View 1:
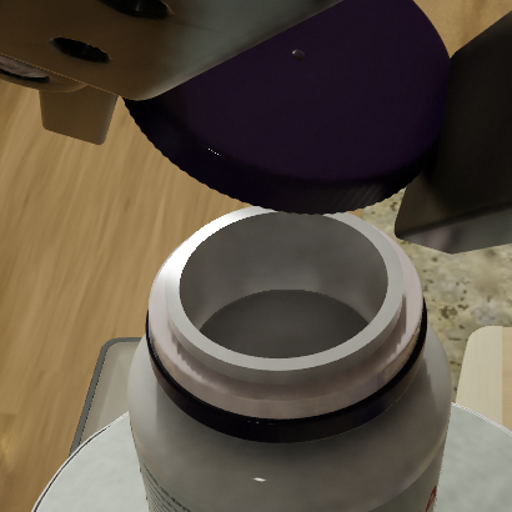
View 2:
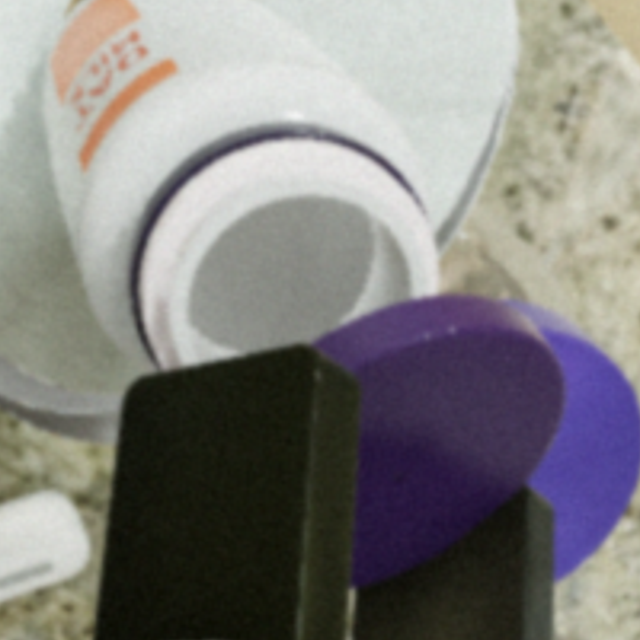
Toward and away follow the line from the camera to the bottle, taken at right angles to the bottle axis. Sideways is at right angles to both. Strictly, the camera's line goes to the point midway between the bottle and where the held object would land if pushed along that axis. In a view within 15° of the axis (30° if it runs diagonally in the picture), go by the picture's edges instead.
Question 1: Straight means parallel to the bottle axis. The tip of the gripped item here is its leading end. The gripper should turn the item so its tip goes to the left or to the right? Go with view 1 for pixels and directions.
So the tip goes to the right.
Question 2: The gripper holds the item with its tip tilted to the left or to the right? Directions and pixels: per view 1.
The tip is tilted to the left.
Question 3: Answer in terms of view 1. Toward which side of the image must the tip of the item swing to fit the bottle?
Right
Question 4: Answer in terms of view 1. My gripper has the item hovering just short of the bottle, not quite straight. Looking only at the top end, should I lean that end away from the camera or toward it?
Away from the camera.
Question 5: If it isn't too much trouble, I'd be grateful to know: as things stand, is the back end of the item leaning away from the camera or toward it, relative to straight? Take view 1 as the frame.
Toward
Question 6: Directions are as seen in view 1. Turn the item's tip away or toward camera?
toward
